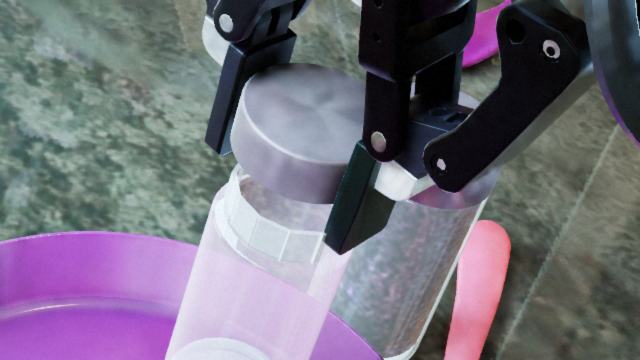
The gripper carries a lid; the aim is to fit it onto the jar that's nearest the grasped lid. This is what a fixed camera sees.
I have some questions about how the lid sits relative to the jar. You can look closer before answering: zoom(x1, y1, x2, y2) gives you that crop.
zoom(240, 80, 470, 310)
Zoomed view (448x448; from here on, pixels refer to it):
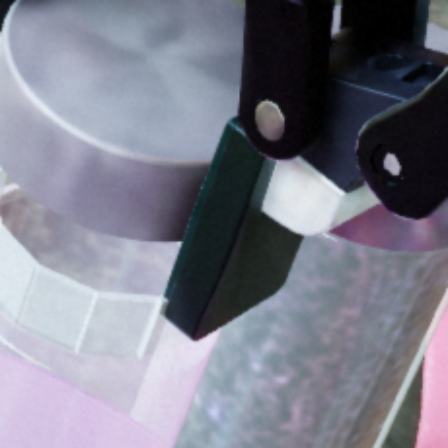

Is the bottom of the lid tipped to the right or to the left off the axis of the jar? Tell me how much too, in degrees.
Right, 1°

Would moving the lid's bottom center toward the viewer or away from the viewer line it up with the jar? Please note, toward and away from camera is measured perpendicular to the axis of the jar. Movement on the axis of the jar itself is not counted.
Toward

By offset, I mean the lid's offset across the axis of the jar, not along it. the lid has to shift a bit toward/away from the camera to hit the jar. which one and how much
toward, 6.4 mm

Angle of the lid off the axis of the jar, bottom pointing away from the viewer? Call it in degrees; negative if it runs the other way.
1

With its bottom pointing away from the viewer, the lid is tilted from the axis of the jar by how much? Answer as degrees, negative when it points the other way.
1

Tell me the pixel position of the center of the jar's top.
(109, 211)

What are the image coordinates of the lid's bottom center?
(127, 139)

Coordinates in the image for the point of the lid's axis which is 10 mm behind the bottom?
(144, 86)

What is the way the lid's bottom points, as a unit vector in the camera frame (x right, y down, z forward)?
[-0.24, 0.73, 0.64]

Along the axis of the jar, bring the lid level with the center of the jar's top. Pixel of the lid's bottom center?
(112, 182)

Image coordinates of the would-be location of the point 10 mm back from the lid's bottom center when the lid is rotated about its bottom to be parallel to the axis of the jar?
(145, 86)
